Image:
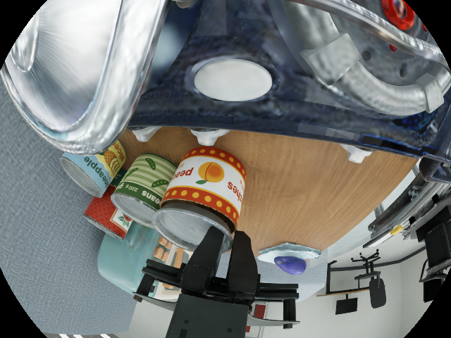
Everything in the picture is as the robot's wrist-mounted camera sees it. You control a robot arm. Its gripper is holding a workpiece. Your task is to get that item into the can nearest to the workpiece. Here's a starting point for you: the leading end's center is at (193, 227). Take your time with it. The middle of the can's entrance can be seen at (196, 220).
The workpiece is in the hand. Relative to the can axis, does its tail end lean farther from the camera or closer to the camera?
closer
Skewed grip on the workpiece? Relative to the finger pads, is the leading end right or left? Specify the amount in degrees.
right, 1°
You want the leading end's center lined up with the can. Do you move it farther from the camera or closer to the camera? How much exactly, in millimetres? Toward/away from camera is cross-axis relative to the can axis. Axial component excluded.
Hard to tell from this view: somewhere between 7.0 mm closer and 3.0 mm farther. I'd look again from closer, or from another side.
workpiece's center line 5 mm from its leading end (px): (191, 232)
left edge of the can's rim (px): (160, 207)
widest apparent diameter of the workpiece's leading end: 75 px
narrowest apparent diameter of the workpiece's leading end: 35 px
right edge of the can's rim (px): (233, 232)
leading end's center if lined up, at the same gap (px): (194, 227)
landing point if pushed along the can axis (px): (195, 220)
